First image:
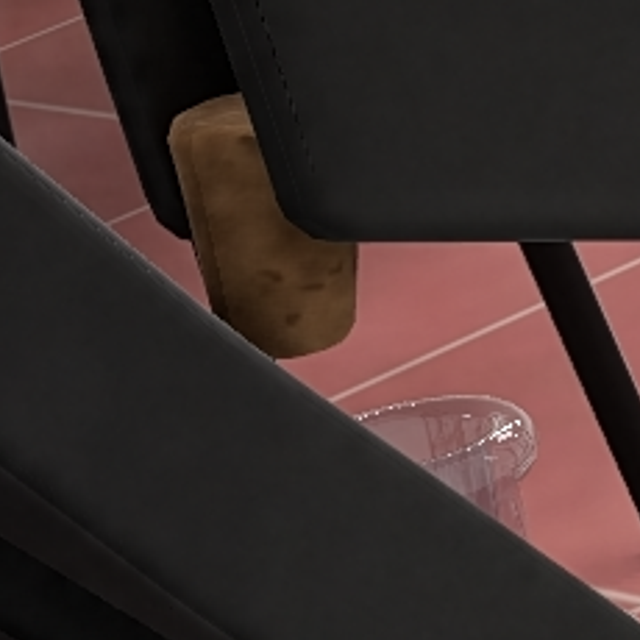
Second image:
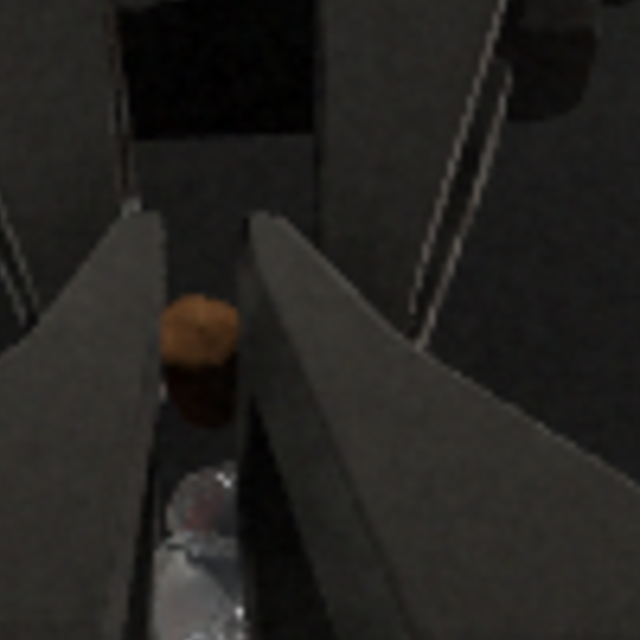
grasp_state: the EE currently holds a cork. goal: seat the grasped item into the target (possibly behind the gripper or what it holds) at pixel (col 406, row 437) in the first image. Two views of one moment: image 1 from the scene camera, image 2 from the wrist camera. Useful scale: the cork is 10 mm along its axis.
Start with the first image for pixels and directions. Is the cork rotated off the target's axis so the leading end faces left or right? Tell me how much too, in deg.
10° left
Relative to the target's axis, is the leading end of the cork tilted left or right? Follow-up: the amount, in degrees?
10° left
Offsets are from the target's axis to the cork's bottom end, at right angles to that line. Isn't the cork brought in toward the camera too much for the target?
Yes
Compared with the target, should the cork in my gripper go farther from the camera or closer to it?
It should go farther from the camera.
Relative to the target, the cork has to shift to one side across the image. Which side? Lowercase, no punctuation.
right
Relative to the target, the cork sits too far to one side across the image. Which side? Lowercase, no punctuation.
left
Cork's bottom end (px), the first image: (286, 347)
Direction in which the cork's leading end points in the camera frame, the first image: [0.04, 0.94, 0.34]
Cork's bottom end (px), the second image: (211, 408)
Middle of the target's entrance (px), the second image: (230, 505)
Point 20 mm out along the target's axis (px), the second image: (219, 315)
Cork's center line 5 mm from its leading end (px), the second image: (203, 369)
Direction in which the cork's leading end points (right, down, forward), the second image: [0.18, 0.69, 0.70]
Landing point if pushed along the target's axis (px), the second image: (215, 461)
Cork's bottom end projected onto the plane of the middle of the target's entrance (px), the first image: (321, 487)
